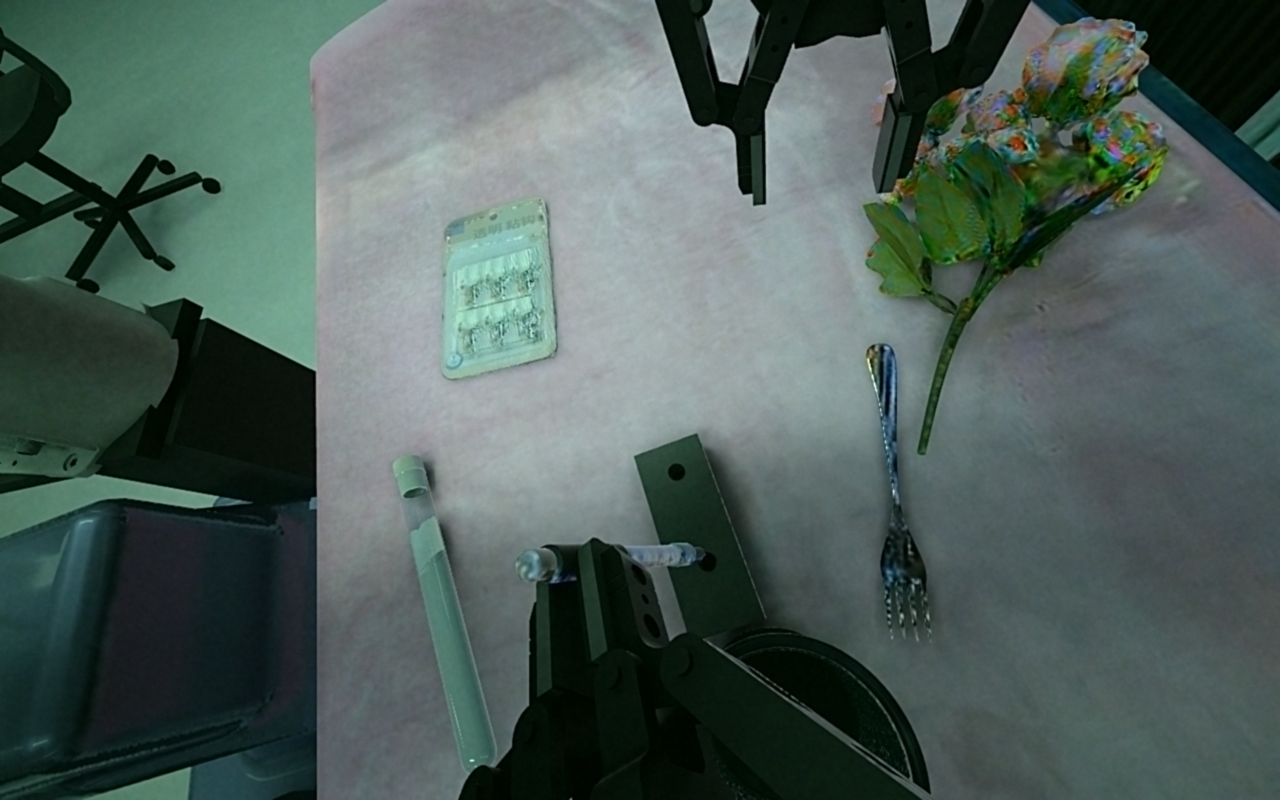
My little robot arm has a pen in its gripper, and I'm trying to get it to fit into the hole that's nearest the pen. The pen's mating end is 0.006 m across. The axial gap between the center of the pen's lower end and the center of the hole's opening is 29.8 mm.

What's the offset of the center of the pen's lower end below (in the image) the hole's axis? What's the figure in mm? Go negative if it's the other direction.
-2.4
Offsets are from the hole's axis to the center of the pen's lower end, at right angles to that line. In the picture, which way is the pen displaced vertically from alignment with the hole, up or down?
Up
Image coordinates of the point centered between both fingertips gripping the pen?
(588, 587)
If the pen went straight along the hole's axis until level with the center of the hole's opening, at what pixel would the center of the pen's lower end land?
(706, 557)
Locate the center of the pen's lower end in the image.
(699, 553)
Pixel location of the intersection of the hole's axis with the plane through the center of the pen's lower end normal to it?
(700, 558)
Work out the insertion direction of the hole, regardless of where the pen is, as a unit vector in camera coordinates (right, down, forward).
[0.23, 0.36, 0.90]
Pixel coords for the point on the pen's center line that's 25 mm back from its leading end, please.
(682, 554)
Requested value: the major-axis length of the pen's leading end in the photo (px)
12
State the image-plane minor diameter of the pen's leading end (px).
11
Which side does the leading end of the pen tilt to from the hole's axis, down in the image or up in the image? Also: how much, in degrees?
5 degrees up
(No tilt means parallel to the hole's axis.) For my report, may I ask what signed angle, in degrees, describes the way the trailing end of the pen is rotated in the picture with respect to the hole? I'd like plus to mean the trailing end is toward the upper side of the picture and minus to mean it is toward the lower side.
-5°
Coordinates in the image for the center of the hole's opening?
(706, 561)
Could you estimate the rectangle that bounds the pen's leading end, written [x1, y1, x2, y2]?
[694, 547, 705, 559]
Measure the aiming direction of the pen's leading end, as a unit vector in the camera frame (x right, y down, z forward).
[0.44, 0.25, 0.86]
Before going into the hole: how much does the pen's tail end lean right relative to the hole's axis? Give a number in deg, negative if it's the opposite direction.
-13
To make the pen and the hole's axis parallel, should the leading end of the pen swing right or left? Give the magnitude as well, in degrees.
13 degrees left
